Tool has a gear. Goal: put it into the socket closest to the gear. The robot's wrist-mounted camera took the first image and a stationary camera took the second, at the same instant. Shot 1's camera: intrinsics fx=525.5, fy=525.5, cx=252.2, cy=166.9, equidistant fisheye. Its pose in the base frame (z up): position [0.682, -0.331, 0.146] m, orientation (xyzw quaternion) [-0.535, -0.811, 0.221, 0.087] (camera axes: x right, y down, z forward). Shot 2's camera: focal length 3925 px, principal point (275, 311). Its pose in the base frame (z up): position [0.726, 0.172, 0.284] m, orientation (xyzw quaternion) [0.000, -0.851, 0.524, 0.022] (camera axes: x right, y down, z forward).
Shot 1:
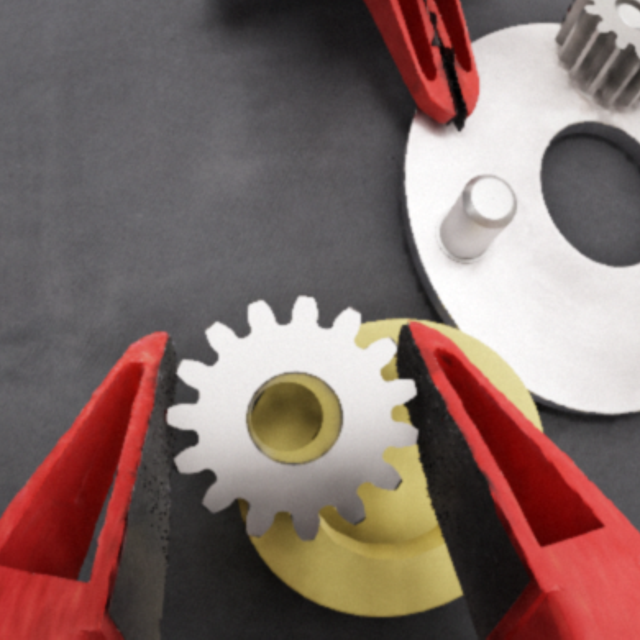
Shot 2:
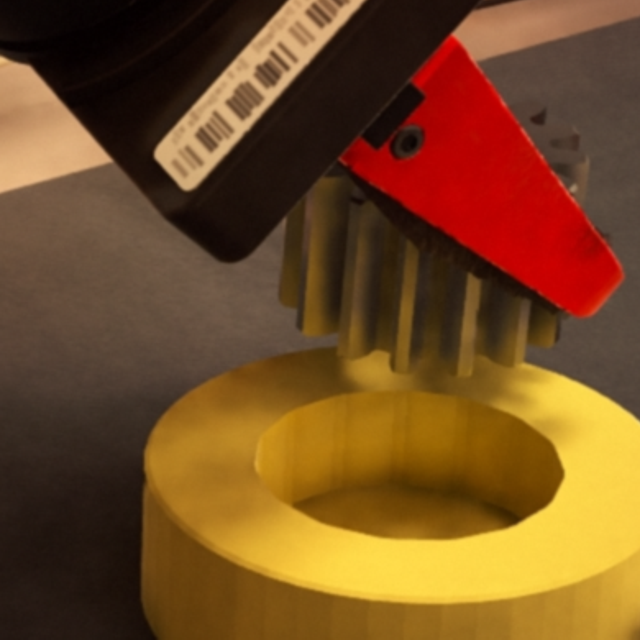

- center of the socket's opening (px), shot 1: (398, 472)
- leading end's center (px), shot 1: (287, 416)
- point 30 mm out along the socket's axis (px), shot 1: (427, 489)
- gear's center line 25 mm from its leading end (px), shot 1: (294, 418)
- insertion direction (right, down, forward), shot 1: [0.10, 0.45, 0.89]
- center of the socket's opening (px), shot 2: (409, 462)
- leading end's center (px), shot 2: (423, 300)
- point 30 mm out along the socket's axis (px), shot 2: (421, 269)
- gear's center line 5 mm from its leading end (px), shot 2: (426, 270)
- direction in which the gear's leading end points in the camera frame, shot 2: [-0.07, 0.85, 0.52]
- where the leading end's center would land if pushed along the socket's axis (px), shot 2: (419, 367)
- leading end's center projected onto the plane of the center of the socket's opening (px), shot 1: (288, 416)
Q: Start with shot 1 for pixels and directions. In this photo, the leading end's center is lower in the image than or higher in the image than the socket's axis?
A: higher
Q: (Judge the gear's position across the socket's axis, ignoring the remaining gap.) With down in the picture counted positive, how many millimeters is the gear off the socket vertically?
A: -14.7 mm
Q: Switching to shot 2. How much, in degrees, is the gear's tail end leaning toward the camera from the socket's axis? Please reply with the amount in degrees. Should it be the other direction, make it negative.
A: 4
